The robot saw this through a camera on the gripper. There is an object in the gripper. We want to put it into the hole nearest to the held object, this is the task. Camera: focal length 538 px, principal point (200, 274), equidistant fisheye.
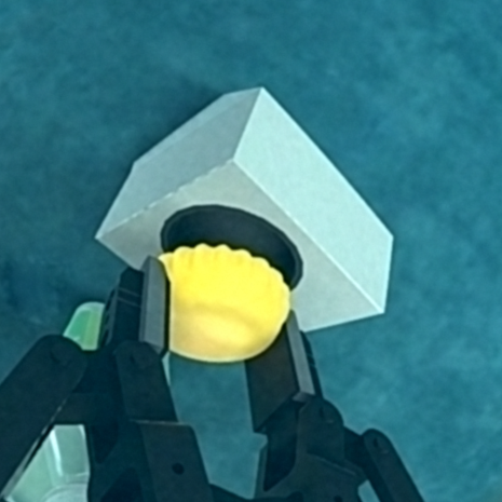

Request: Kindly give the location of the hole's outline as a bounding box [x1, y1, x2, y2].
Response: [166, 210, 295, 297]
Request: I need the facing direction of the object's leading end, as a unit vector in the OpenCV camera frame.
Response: [0.11, -0.81, 0.58]
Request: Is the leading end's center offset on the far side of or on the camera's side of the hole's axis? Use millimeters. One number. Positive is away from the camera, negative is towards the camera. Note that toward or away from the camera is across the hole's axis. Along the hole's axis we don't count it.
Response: -11.2
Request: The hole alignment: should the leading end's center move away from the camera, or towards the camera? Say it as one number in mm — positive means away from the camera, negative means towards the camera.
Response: 11.2
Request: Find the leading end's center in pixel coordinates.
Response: (215, 285)
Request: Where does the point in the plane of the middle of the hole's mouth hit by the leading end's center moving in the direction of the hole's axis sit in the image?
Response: (232, 237)
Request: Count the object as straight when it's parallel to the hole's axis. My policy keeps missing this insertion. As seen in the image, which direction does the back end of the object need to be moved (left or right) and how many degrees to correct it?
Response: Left, 11 degrees
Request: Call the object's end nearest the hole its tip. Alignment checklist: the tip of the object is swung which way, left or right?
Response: left
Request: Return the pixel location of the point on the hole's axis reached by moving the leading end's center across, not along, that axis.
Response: (213, 304)
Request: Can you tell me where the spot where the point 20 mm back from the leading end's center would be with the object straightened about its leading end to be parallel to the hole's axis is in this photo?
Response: (196, 338)
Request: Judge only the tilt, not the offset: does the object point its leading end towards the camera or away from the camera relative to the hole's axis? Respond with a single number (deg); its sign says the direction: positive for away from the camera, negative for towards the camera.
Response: 2
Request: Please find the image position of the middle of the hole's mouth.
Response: (230, 257)
